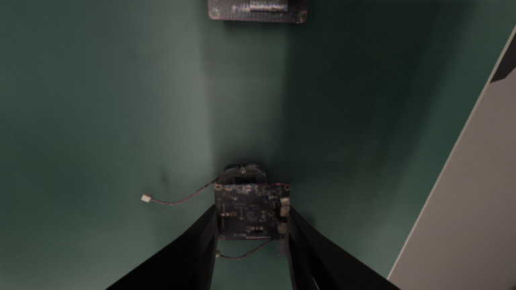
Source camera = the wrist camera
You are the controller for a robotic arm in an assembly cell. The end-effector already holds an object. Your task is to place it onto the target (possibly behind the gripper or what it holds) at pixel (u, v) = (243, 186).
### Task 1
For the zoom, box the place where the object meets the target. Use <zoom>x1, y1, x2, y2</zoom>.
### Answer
<zoom>180, 170, 290, 280</zoom>
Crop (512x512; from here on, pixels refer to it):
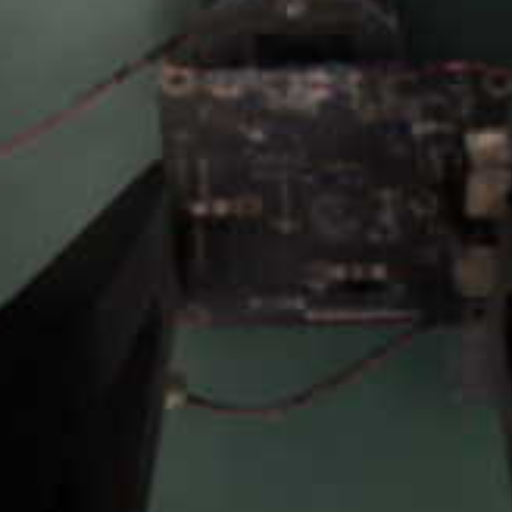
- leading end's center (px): x=333, y=195

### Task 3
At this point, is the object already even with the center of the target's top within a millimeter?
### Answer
no

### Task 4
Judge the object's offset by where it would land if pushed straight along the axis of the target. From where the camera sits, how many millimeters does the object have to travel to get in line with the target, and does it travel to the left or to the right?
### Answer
5 mm, to the left

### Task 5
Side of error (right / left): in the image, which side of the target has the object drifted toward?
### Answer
Right

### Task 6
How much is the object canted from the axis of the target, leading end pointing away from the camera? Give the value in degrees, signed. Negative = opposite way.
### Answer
+1.1
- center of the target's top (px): x=294, y=77

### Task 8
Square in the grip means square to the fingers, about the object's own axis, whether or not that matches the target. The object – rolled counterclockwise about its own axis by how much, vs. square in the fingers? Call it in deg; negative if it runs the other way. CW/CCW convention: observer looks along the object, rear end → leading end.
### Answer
-0.6
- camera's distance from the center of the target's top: 11.0 cm
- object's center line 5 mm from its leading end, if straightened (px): x=333, y=228
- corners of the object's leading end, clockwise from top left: x=159, y=57, x=511, y=60, x=481, y=312, x=177, y=314
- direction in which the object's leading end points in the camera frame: [-0.04, -0.39, 0.92]

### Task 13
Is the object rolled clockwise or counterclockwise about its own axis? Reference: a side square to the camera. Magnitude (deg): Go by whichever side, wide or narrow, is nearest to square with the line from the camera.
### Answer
clockwise, 1.4 degrees
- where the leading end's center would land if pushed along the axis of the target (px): x=333, y=130

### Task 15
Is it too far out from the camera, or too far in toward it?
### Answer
Too far out from the camera, 8 mm.

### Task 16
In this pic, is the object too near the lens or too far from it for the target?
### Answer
Too far

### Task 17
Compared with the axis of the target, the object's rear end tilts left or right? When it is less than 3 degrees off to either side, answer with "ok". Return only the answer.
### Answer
ok
